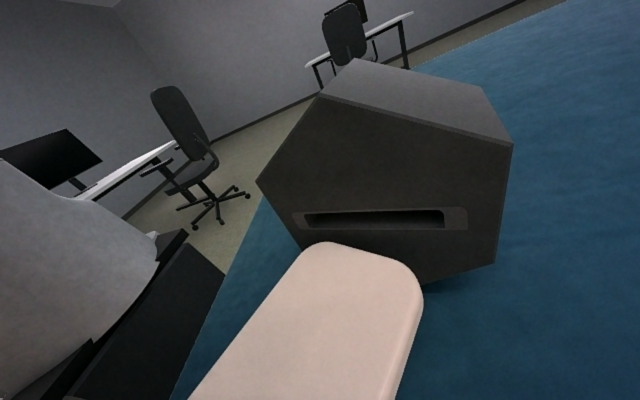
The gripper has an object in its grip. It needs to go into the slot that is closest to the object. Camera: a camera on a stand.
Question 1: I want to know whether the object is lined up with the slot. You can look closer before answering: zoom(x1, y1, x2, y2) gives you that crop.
zoom(200, 80, 520, 400)
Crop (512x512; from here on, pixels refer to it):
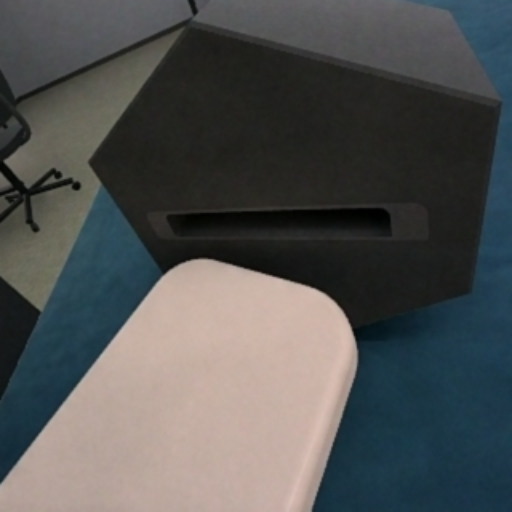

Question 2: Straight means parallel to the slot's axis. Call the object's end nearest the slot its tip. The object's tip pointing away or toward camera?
toward

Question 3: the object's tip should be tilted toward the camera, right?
no

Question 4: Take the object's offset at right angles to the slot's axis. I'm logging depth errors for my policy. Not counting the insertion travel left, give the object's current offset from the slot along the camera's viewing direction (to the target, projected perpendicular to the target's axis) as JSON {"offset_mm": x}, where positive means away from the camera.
{"offset_mm": 11.2}

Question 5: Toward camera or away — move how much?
11.2 mm toward the camera.

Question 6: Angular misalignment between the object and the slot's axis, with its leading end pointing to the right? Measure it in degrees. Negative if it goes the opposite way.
14.6

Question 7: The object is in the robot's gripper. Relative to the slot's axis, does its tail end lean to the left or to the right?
Left

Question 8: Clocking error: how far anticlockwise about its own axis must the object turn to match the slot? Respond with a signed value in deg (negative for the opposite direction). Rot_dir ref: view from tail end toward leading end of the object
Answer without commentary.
-2.3

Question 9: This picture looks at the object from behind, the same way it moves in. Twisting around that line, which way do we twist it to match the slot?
Clockwise.

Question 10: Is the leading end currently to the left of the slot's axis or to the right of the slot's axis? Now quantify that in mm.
2.1 mm right

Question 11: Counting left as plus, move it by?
2.1 mm
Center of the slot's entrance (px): [262, 224]
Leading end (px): [259, 276]
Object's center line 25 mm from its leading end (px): [205, 369]
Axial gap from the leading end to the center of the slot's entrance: 7.1 mm
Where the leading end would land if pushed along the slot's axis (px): [264, 253]
